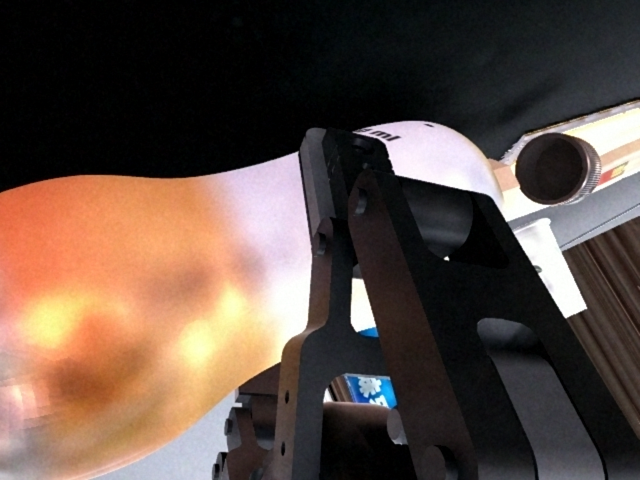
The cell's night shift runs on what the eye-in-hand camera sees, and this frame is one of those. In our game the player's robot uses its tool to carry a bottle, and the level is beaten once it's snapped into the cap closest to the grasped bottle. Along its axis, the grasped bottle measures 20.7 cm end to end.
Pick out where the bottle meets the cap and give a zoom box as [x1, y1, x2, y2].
[370, 80, 620, 330]
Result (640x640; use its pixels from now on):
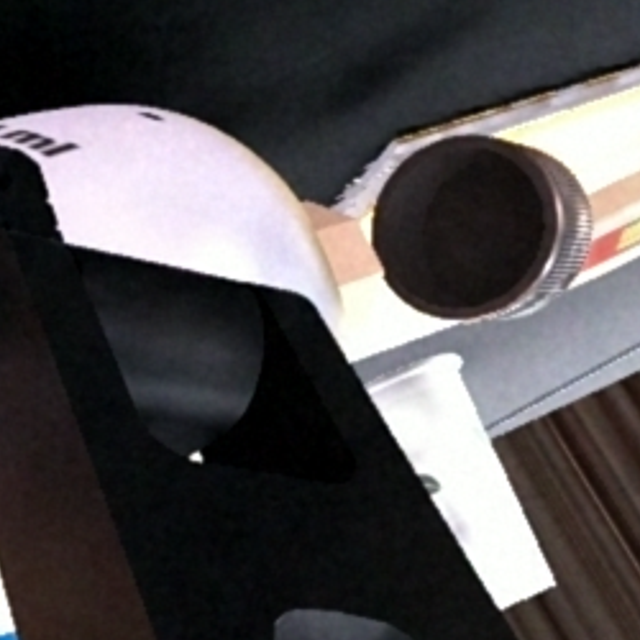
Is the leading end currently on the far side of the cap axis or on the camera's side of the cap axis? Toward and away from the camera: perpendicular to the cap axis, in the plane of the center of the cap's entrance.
far side
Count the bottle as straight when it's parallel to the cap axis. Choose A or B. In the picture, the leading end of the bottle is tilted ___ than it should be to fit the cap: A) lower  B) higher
B
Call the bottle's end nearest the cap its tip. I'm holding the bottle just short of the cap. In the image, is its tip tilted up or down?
Up
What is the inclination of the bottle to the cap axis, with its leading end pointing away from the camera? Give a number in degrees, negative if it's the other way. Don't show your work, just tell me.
-4
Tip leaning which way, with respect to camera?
Toward the camera.
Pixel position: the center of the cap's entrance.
[459, 228]
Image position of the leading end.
[315, 274]
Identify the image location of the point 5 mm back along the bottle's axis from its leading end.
[299, 280]
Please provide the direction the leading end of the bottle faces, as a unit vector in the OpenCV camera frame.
[0.75, -0.23, 0.62]
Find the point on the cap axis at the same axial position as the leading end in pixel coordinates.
[432, 224]
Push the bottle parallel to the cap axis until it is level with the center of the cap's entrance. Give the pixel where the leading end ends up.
[345, 276]
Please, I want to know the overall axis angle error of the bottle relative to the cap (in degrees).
13
